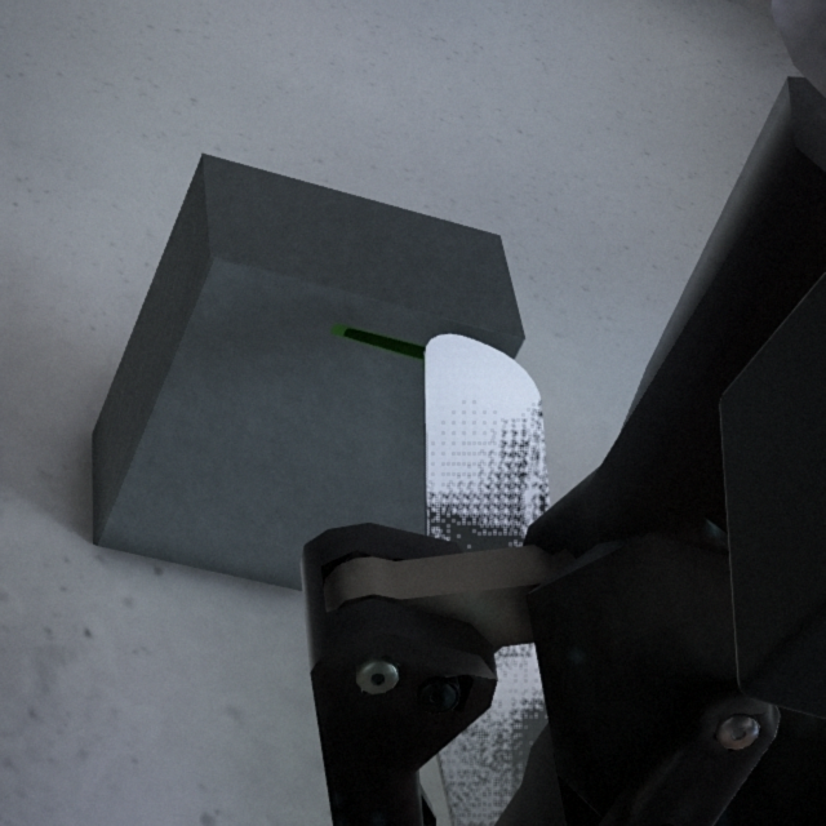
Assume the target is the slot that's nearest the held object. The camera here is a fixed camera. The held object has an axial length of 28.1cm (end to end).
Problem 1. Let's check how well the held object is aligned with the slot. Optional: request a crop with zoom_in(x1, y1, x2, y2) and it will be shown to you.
zoom_in(280, 210, 710, 640)
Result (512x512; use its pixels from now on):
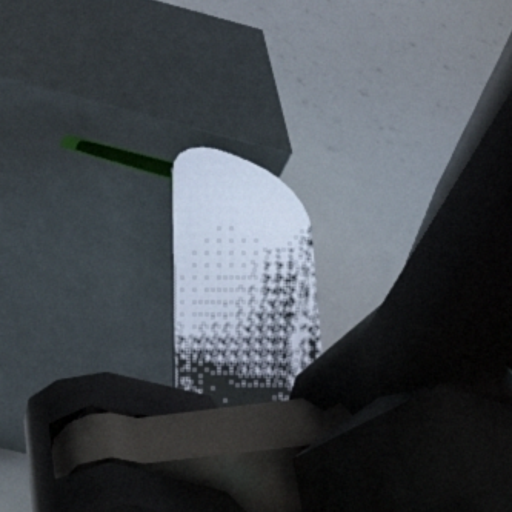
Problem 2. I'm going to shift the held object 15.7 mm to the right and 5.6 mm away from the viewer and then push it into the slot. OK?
No. That move goes the wrong way. Tilt the held object's tail end 5.7° to the right, pivoting on its leading end. Shift the held object 15.7 mm to the left and 5.6 mm away from the viewer. Then slide it straight in.
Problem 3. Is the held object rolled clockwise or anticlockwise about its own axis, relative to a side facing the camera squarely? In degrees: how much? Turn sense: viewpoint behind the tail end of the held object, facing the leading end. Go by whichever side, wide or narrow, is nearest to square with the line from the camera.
Clockwise, 31.6°
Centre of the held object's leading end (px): (239, 159)
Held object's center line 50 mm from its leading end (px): (249, 345)
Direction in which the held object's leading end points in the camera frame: [-0.01, -0.64, 0.77]
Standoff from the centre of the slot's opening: 10.9 mm
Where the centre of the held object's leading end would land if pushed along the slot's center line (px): (232, 124)
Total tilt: 5.8°
